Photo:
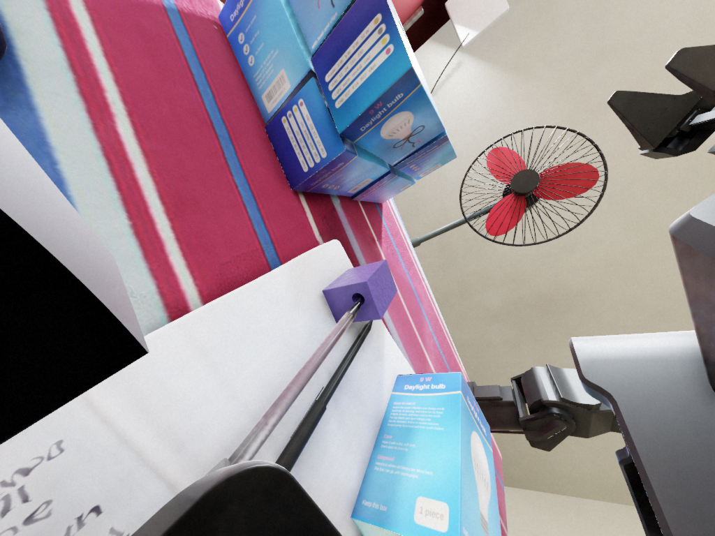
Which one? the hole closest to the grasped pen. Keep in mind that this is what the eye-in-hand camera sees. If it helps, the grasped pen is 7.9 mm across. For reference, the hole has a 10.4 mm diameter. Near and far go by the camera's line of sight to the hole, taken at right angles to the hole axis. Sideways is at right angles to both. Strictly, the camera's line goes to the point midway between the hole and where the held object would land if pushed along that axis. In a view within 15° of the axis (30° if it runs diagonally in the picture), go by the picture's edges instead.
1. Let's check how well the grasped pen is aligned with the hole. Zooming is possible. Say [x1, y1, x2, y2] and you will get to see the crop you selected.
[310, 270, 410, 370]
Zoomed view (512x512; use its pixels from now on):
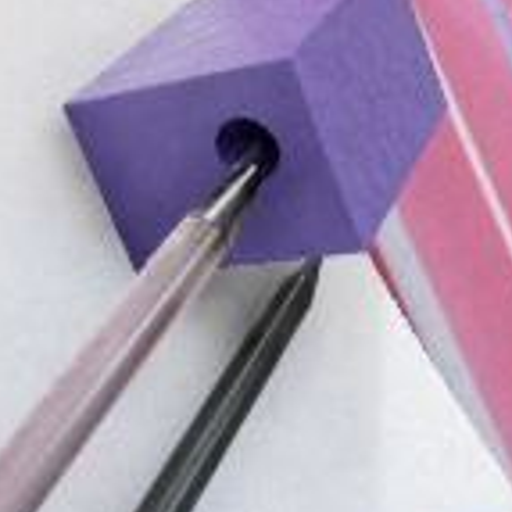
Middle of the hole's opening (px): (247, 149)
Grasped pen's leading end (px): (253, 171)
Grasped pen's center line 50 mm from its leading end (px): (68, 413)
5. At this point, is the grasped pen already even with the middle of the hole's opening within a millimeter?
Yes
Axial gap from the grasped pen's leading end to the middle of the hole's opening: 1 mm
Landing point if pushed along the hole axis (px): (255, 168)
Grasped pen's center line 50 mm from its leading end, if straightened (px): (73, 394)
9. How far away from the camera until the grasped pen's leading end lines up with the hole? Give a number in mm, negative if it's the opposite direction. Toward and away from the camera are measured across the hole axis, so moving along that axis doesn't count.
-2
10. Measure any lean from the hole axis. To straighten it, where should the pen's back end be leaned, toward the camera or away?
It should be leaned toward the camera.
